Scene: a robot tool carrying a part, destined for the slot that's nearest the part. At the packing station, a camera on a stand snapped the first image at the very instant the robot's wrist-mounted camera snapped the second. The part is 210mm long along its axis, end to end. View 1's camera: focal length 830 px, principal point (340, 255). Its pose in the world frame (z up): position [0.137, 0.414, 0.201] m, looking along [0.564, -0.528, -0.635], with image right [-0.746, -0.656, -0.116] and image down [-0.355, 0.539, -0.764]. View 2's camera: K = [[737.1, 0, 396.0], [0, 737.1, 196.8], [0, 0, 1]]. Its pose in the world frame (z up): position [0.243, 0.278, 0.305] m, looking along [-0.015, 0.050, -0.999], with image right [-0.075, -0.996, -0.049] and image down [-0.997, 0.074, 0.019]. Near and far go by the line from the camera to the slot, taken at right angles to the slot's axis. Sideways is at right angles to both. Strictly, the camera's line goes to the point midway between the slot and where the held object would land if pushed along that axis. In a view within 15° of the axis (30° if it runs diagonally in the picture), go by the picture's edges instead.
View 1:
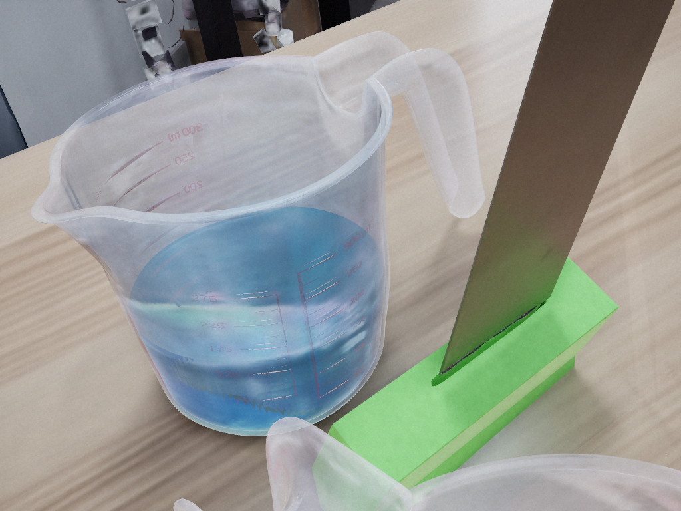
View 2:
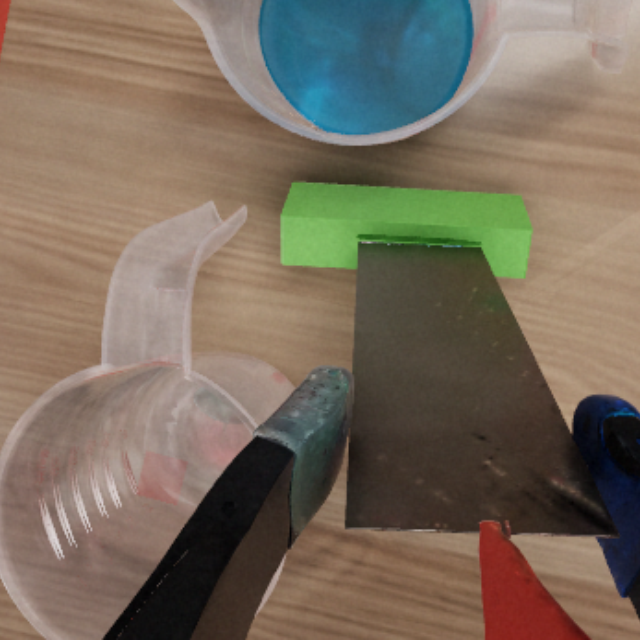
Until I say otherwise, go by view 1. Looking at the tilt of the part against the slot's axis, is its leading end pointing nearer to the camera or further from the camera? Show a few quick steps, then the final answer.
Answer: Leading end at (496, 335)
50 mm back along its center line: (552, 188)
If it were straight, that would be at (578, 222)
The difference has a component of 18.2 px further from the camera
At about 3.3 px/mm, that's 18.2 / 3.3 = 5.5 mm
Its back end leans asin(5.5 / 50) = 6° that way, so its leading end points nearer to the camera
Final answer: Nearer
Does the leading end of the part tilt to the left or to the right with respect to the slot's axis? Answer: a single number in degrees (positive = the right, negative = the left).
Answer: +10
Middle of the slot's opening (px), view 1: (491, 340)
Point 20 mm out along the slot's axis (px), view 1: (519, 301)
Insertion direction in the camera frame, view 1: [-0.19, 0.56, 0.81]
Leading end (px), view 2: (419, 244)
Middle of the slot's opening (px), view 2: (419, 239)
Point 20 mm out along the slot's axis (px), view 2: (420, 267)
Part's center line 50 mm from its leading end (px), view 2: (435, 295)
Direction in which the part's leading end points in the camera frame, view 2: [-0.06, -0.24, 0.97]
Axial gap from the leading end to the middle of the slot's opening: 2.9 mm
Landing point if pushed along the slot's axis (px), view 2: (419, 240)
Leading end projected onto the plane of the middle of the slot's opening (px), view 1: (492, 340)
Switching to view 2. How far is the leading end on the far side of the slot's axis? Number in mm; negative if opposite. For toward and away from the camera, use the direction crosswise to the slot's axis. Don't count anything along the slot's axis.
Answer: +0.3
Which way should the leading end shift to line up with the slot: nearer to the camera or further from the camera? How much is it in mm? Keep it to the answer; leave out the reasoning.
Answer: Nearer, 0.3 mm
